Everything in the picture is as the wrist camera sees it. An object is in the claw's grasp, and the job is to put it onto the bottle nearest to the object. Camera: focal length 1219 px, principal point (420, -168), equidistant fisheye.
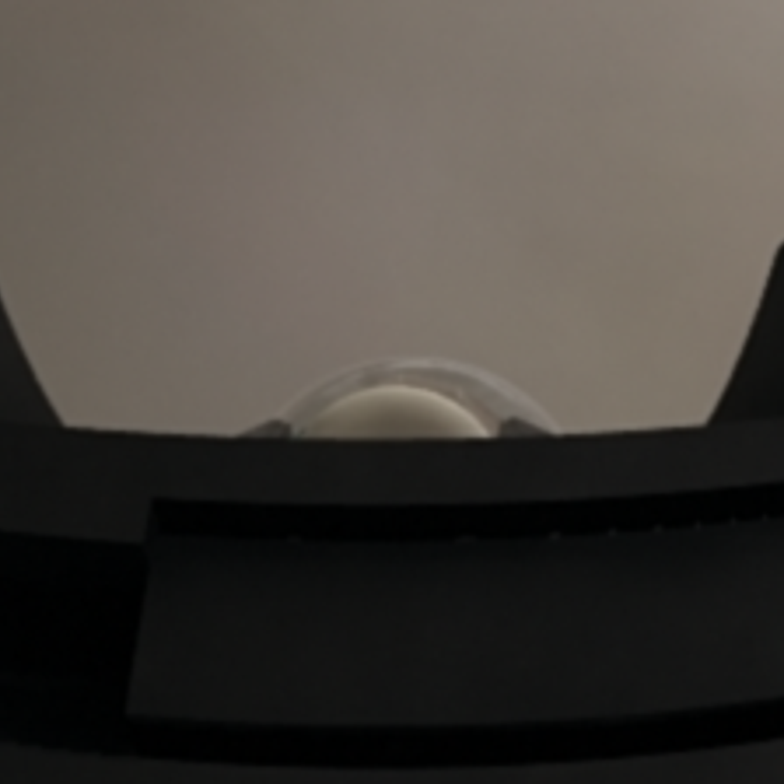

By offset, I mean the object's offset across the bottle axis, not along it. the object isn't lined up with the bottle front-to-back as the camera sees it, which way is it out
forward, toward the camera

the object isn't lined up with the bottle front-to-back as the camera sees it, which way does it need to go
back, away from the camera

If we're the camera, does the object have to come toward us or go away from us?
away from us

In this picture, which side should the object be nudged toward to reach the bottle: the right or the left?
It should be nudged toward the right.

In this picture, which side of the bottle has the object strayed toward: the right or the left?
It has strayed toward the left.

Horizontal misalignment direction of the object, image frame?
left

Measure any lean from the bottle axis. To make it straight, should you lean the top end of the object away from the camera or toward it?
away

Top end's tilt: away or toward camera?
toward

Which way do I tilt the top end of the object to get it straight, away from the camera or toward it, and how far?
Away from the camera, 23 degrees
